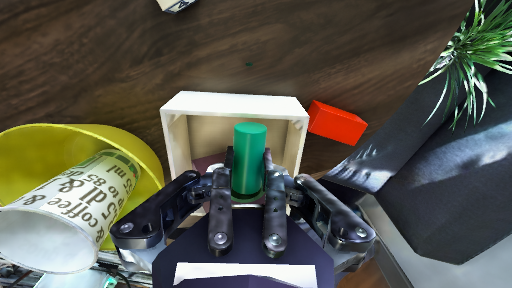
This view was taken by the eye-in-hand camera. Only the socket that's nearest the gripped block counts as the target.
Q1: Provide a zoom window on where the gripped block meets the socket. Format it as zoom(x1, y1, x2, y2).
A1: zoom(160, 110, 270, 220)
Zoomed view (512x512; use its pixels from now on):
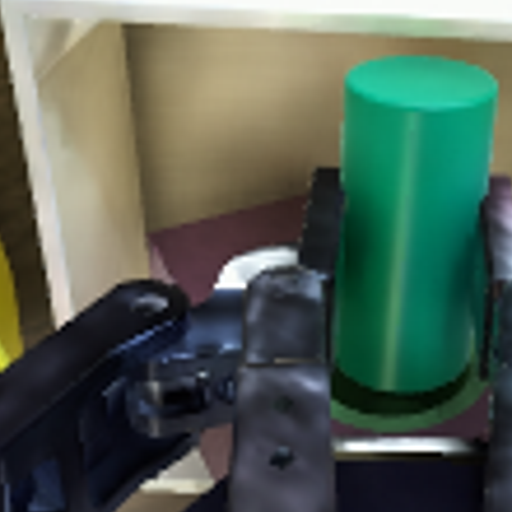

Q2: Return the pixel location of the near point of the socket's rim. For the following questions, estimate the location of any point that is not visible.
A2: (389, 417)

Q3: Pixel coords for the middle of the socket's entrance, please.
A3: (392, 358)

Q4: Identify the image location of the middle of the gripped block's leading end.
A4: (402, 352)

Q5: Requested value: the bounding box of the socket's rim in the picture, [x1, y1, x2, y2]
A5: [312, 308, 472, 416]

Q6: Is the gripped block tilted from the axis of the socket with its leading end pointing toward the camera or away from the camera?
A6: toward

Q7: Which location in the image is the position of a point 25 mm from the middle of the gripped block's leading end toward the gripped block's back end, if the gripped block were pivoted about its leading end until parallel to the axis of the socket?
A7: (406, 254)

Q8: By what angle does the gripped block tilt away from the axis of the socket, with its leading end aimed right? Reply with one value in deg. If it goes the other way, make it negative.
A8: 0

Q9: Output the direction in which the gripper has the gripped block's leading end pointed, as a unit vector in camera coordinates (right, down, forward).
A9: [-0.06, 0.91, 0.40]

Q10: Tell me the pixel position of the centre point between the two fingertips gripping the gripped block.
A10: (411, 211)

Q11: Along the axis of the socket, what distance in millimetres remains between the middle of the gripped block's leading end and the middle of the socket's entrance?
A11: 2 mm

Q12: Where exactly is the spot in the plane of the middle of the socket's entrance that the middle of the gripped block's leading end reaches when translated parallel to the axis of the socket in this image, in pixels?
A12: (401, 358)

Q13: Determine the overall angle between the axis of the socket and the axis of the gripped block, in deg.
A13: 5
